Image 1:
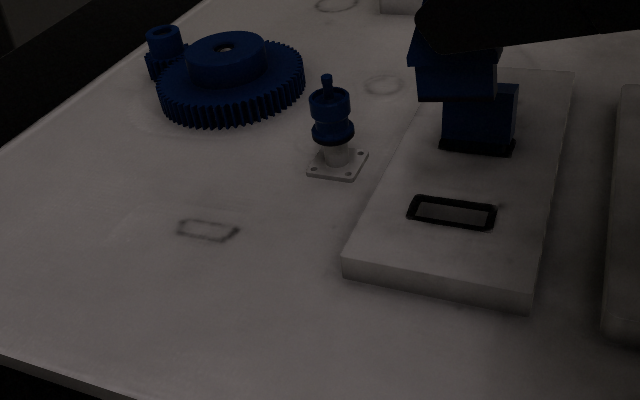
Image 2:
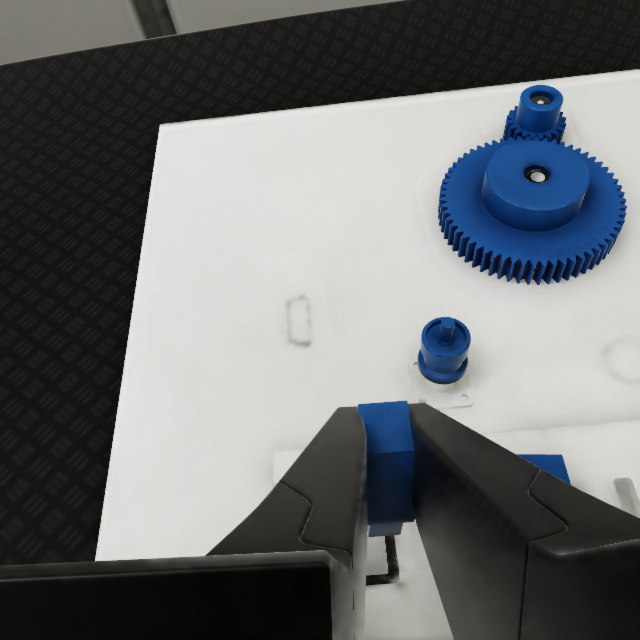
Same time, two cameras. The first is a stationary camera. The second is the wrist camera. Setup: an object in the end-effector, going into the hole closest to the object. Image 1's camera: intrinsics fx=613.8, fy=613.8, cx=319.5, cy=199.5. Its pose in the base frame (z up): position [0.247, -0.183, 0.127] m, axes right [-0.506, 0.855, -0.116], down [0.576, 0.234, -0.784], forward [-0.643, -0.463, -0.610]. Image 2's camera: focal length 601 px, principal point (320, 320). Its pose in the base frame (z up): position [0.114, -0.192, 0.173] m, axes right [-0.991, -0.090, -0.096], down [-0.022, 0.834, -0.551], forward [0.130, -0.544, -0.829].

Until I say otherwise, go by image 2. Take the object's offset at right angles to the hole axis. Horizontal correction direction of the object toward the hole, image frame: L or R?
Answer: L
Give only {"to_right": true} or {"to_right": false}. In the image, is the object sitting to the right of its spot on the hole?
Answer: {"to_right": true}
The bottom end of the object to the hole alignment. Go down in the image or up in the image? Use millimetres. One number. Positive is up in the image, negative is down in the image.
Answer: 0.2
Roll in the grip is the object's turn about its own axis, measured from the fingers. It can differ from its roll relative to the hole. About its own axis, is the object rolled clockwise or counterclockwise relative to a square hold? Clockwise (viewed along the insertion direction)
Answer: counterclockwise
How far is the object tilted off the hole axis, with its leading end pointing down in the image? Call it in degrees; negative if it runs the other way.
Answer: 6
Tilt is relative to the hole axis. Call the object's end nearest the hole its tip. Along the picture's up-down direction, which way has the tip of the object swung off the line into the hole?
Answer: Downward
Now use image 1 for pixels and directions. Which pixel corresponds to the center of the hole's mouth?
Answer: (451, 212)
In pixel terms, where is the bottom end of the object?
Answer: (457, 96)
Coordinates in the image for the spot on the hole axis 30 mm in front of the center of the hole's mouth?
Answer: (453, 120)
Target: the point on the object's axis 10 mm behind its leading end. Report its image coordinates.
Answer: (455, 57)
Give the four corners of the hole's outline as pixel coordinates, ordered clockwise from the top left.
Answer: (420, 199), (489, 209), (484, 227), (413, 215)
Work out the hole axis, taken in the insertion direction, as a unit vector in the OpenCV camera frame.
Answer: [0.12, 0.78, 0.61]
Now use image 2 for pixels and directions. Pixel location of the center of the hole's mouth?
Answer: (369, 534)
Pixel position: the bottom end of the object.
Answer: (378, 491)
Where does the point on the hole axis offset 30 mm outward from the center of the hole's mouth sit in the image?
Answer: (365, 498)
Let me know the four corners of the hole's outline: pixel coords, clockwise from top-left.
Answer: (351, 497), (380, 495), (389, 573), (358, 576)
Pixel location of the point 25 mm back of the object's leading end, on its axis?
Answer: (386, 431)
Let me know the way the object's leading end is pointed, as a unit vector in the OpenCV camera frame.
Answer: [0.02, 0.64, 0.77]
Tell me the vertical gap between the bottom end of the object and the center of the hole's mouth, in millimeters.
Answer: 35.2 mm
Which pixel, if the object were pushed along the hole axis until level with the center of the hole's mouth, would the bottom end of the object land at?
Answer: (380, 534)
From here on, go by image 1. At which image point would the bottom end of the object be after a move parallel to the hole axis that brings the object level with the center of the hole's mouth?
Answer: (454, 207)
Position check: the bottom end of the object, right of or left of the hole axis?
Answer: right
